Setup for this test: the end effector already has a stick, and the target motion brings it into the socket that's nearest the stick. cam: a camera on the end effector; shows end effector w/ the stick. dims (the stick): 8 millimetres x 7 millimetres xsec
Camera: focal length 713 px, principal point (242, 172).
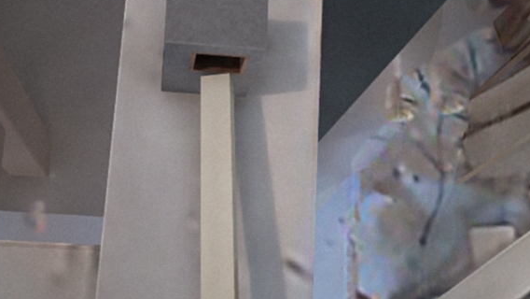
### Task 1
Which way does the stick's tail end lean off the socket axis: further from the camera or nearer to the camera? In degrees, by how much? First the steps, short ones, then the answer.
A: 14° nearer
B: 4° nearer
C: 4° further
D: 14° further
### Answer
If it were straight, the stick would be seen about 70° from end-on
It's seen about 56° from end-on
Its tail end leans 70 - 56 = 14° nearer to the camera, so its leading end points further from the camera
=> A
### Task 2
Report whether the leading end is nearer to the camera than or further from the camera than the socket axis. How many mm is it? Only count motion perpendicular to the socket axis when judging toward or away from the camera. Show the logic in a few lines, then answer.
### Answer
Leading end at (217, 81), socket at (218, 63)
Gap along the axis ≈ 3.3 mm
Pushed straight in, it lands at (217, 70)
Its miss has a component of 6.7 px further from the camera
Scale that way ≈ 1.3 px/mm
Offset = 6.7 / 1.3 = 5.2 mm
=> Further, 5.2 mm
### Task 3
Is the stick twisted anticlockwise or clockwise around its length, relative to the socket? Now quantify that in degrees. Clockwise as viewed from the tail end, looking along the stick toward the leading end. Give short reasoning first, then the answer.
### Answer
Across its leading end, its midline runs from (203, 83) to (231, 80)
Matched to the socket, that would run from (203, 81) to (231, 82)
So it's rolled about 16° anticlockwise
=> Anticlockwise, 16°
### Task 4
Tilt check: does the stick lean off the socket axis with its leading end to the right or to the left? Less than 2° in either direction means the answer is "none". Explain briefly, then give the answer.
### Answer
Leading end at (217, 81)
50 mm back along its center line: (219, 252)
If it were straight, that would be at (209, 262)
The difference has a component of 9.3 px to the right
At about 3.92 px/mm, that's 9.3 / 3.92 = 2.4 mm
Its tail end leans asin(2.4 / 50) = 3° that way, so its leading end points to the left
=> Left
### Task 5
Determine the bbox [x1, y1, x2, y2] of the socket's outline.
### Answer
[193, 53, 245, 73]
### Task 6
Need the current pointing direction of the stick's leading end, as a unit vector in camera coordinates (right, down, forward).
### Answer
[-0.03, -0.90, 0.44]
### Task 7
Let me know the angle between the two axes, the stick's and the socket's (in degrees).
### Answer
14°
